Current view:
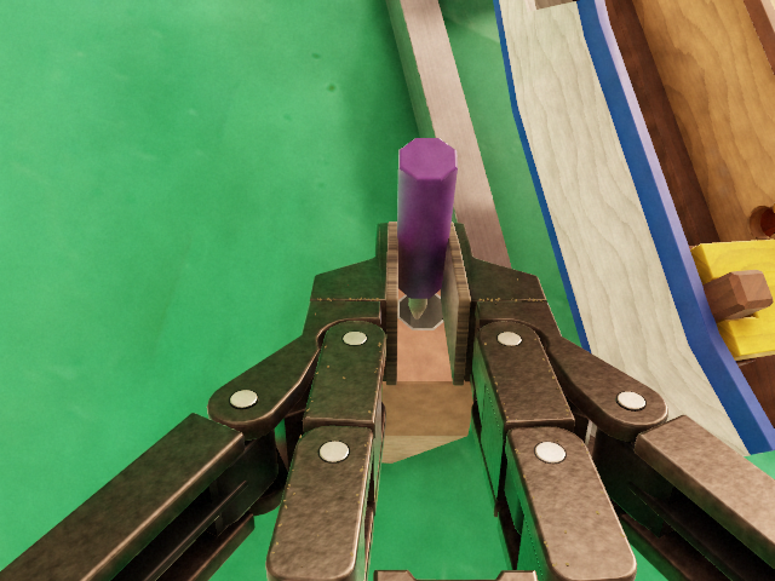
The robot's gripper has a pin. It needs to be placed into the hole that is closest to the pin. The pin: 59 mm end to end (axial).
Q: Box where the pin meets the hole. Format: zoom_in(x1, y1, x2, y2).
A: zoom_in(270, 150, 520, 400)
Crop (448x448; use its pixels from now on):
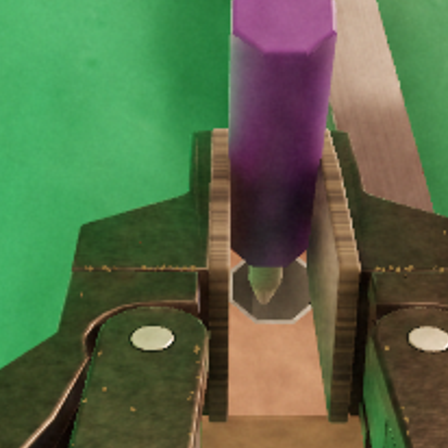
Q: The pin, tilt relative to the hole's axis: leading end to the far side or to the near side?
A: Far side
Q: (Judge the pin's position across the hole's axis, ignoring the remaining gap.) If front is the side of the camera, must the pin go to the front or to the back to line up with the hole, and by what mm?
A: To the back, 10.9 mm.
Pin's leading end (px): (263, 299)
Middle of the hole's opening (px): (273, 286)
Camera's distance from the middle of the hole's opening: 20.3 cm
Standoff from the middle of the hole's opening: 11.7 mm
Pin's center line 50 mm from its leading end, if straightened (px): (280, 40)
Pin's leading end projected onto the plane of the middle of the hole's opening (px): (260, 344)
